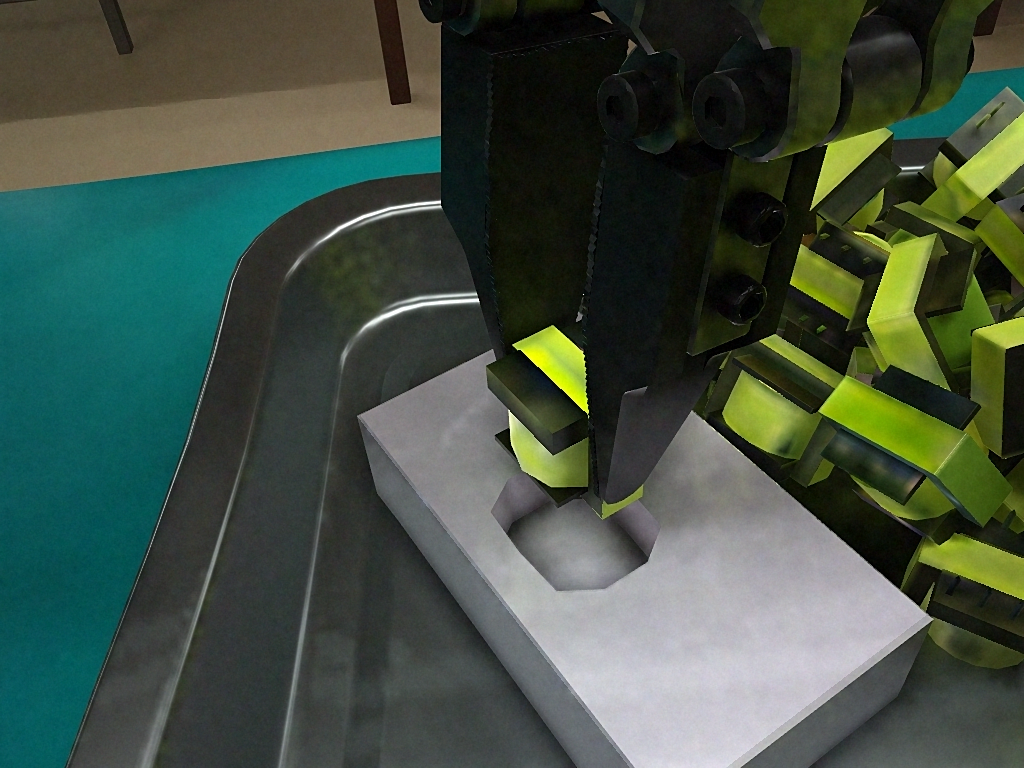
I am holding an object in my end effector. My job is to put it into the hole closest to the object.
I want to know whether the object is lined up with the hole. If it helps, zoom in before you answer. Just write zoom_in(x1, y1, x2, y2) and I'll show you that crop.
zoom_in(390, 310, 760, 680)
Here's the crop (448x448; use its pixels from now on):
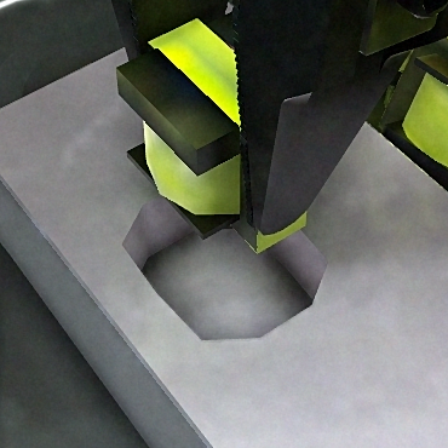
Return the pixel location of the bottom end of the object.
(223, 180)
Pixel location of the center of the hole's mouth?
(223, 252)
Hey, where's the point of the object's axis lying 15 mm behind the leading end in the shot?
(222, 97)
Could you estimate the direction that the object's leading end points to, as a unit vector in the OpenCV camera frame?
[0.05, 0.72, 0.69]
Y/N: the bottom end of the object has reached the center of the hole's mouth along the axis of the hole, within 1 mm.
No
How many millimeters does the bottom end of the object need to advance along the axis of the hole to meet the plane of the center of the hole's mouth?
4 mm
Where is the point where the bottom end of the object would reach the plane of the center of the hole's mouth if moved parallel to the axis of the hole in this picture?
(224, 199)
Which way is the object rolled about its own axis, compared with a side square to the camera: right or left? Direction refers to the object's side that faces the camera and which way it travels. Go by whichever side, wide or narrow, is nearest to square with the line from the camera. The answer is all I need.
Right
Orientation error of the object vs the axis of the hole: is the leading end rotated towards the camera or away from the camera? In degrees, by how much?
Towards, 1.1°
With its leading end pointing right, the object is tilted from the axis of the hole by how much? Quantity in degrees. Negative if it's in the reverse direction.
-0.6
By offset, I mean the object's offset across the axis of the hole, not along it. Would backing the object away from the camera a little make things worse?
Yes
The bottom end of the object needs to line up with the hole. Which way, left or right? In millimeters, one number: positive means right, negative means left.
0
